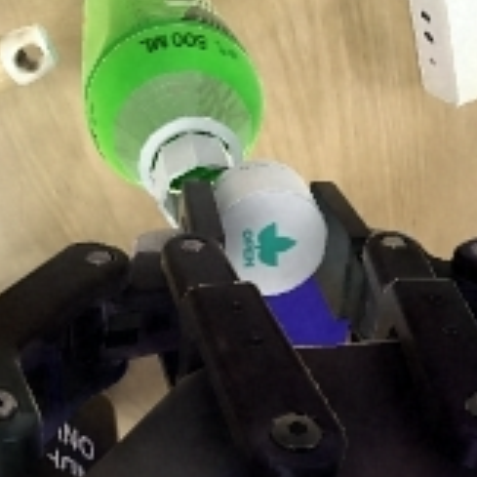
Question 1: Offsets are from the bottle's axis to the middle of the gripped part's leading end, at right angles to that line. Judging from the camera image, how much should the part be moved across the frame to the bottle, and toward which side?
13.5 mm toward the left

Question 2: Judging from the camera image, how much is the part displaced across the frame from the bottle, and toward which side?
13.5 mm toward the right

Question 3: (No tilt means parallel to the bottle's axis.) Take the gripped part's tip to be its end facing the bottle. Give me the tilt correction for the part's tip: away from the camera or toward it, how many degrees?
Toward the camera, 11°

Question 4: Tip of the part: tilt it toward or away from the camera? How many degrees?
Toward, 11°
